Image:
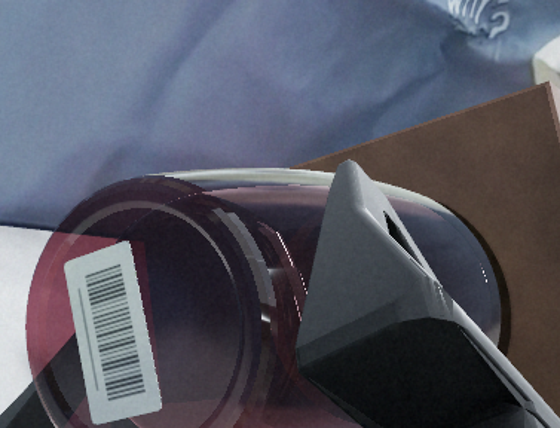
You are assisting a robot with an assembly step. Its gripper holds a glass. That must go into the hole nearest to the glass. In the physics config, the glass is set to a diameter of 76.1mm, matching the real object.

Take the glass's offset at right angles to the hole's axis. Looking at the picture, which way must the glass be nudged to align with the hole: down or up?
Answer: Down
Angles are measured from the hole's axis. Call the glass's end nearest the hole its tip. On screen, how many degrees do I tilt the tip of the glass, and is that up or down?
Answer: 2°, down
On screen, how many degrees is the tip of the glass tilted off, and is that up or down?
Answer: 2°, up
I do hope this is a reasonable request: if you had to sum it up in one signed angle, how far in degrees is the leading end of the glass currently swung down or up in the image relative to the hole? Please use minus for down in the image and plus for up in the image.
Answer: +2°
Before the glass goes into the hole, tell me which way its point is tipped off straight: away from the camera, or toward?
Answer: Away
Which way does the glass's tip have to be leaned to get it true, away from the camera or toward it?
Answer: Toward
